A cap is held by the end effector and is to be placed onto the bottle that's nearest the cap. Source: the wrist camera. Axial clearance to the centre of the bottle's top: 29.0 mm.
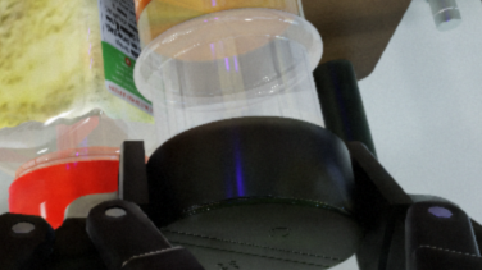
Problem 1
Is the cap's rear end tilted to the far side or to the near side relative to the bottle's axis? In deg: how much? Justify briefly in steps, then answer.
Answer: If it were straight, the cap would be seen about 73° from end-on
It's seen about 61° from end-on
Its rear end leans 73 - 61 = 12° to the near side, so its leading end points to the far side
So: 12° to the near side
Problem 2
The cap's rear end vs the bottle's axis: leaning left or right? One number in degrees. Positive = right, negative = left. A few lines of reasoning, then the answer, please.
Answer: Leading end at [244, 172]
20 mm back along its center line: [251, 240]
If it were straight, that would be at [257, 244]
The difference has a component of 5.0 px left
At about 3.93 px/mm, that's 5.0 / 3.93 = 1.3 mm
Its rear end leans asin(1.3 / 20) = 4° that way, so its leading end points right
So: -4
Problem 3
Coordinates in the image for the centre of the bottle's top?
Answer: [229, 77]
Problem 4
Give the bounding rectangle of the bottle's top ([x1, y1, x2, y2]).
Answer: [141, 28, 319, 114]
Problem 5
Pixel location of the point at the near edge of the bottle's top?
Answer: [220, 31]
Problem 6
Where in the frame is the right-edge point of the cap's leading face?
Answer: [349, 160]
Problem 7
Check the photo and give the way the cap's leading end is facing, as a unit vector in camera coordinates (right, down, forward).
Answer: [0.00, -0.85, 0.52]
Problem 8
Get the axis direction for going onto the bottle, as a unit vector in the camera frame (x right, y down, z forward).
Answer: [-0.11, -0.93, 0.36]
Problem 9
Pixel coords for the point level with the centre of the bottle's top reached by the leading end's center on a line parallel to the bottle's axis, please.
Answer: [227, 77]
